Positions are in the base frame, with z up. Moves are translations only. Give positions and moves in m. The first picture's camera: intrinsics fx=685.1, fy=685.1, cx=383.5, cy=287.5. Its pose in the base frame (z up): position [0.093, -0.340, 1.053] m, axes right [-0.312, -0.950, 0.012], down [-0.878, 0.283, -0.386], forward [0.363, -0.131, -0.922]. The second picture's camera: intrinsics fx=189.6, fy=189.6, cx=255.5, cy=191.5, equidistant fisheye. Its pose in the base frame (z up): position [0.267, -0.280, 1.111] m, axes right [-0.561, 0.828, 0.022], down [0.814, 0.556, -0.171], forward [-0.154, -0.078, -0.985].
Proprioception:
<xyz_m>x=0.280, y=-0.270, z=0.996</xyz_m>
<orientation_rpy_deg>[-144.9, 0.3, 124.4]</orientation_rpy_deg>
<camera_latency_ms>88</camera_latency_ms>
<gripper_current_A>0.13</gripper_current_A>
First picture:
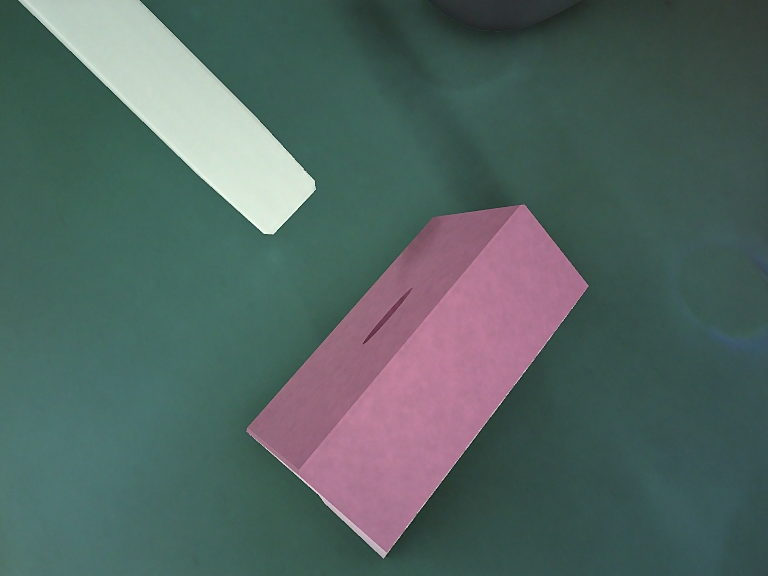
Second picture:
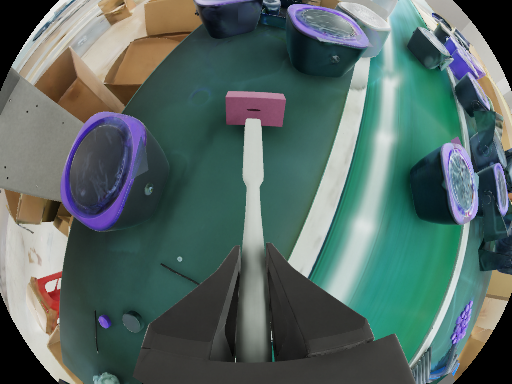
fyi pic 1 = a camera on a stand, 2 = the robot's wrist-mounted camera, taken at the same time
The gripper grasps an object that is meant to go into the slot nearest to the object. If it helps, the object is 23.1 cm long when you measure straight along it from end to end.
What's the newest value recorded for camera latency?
88 ms
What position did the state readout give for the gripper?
x=0.280, y=-0.270, z=0.996
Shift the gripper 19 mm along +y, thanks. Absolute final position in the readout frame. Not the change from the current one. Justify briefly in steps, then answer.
Now at x=0.280, y=-0.270, z=0.996
Move by x=0.000, y=0.019, z=0.000
x: 0.280 + 0.000 = 0.280
y: -0.270 + 0.019 = -0.251
z: 0.996 + 0.000 = 0.996
Answer: x=0.280, y=-0.251, z=0.996
